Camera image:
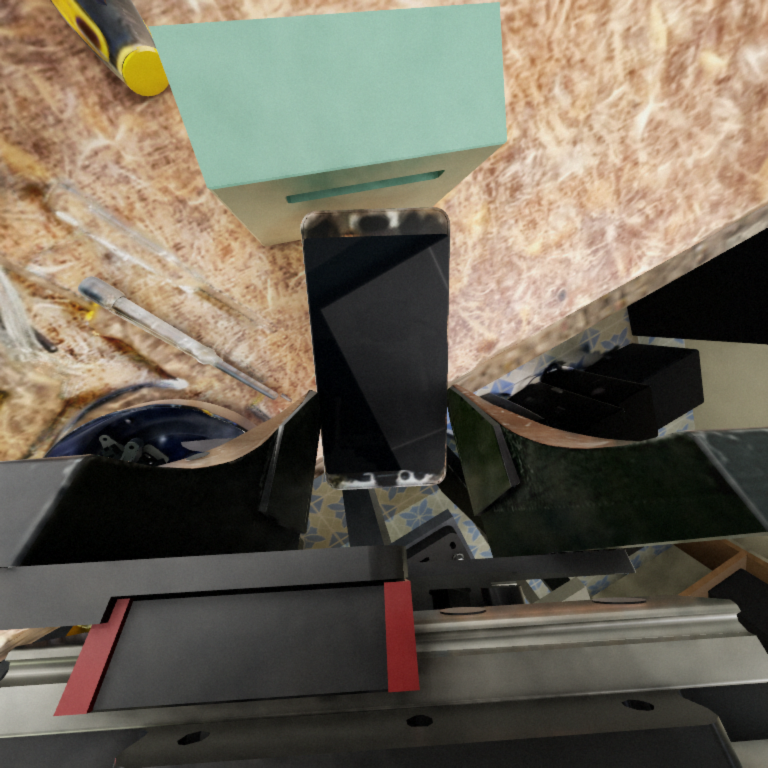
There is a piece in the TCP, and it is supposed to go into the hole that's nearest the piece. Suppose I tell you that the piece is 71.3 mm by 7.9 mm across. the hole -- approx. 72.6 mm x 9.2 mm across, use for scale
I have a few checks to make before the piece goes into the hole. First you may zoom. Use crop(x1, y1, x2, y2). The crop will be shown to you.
crop(180, 90, 610, 520)
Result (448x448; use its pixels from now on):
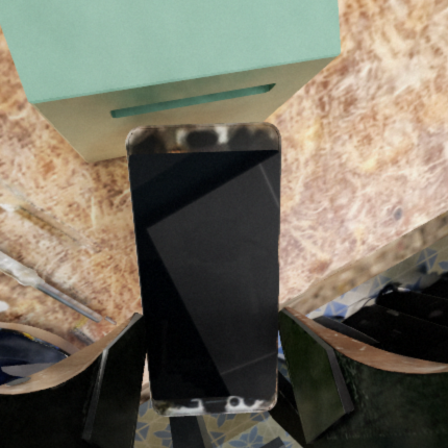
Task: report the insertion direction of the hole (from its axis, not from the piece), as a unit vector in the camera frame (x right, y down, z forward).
[-0.21, -0.92, -0.32]
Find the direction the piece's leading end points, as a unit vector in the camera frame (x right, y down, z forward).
[-0.04, -0.97, -0.23]
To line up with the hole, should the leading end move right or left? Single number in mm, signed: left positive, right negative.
1
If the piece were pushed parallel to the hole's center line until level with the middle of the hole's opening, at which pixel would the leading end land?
x=199, y=104
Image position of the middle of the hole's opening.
x=195, y=100
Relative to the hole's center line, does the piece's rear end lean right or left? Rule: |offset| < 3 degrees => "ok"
Left
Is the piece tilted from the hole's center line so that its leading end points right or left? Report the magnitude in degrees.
Right, 10 degrees
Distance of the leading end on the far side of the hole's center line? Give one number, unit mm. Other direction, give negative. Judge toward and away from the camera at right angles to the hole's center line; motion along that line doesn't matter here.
5
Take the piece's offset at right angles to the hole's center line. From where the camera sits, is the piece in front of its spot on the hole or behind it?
behind
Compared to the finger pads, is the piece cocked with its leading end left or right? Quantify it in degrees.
0 degrees
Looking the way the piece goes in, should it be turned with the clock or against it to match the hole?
With it
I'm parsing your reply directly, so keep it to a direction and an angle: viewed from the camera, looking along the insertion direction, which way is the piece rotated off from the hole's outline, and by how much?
counterclockwise 11°
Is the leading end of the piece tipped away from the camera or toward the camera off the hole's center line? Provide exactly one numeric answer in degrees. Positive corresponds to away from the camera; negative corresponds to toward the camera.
6
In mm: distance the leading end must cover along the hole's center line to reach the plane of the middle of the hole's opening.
9 mm
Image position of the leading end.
x=203, y=126
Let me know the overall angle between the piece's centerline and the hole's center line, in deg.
12 degrees
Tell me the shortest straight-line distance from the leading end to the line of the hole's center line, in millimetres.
6 mm
